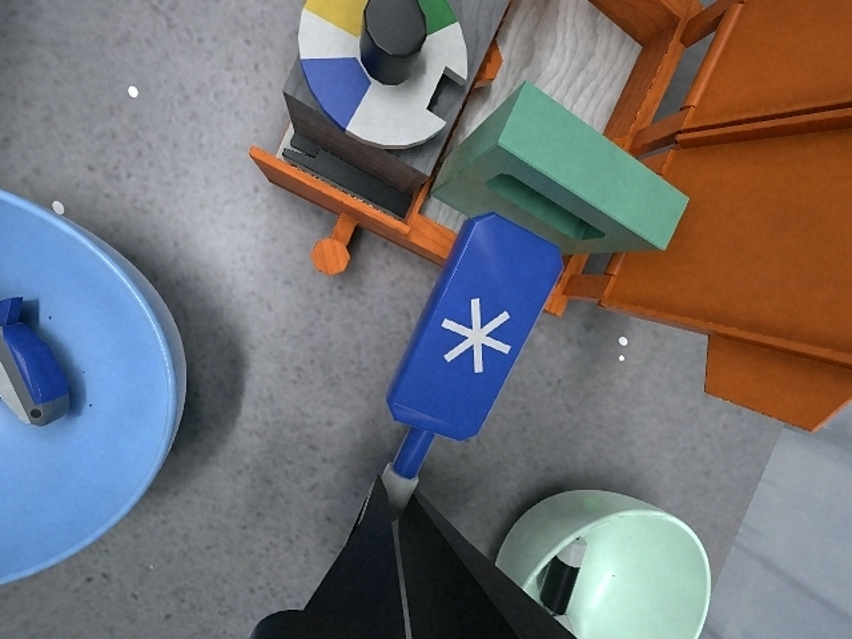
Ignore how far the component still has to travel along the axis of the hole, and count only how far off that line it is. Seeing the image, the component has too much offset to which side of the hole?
The left

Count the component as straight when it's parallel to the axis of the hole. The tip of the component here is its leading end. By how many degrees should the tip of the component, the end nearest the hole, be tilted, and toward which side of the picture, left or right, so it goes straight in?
2° to the left

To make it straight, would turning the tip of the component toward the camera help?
No

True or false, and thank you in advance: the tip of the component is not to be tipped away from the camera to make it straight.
False
